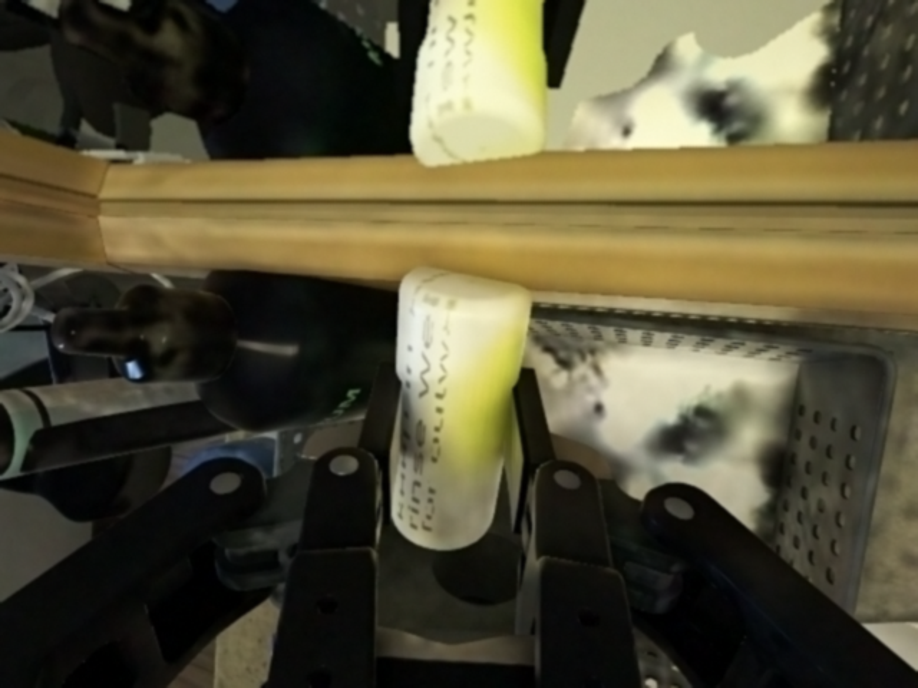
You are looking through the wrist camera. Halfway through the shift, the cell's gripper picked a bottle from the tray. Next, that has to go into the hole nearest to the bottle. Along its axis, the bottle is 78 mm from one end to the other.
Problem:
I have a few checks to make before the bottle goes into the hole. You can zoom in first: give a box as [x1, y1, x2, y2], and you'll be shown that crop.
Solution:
[140, 140, 630, 630]
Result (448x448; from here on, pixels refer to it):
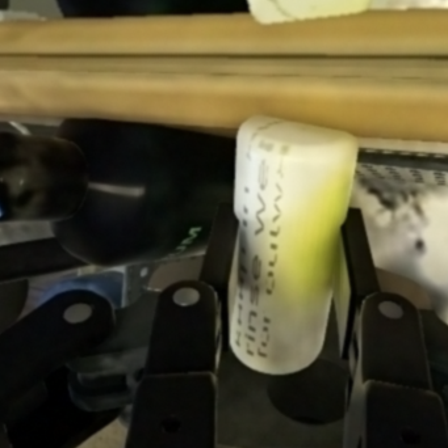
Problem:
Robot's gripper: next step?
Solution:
Swing the bottle's back end 6° farther from the camera, pivoting on its leading end. Shift the bottle 14 mm right and 3 mm farther from the camera. Then push it straight in.
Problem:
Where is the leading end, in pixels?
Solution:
(275, 342)
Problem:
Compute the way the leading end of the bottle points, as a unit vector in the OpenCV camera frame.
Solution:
[-0.08, 0.87, 0.48]
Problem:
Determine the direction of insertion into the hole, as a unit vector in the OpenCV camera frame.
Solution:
[-0.08, 0.92, 0.38]
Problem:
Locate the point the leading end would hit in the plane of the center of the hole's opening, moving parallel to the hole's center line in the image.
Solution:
(271, 390)
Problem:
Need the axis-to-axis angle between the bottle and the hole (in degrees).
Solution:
6°
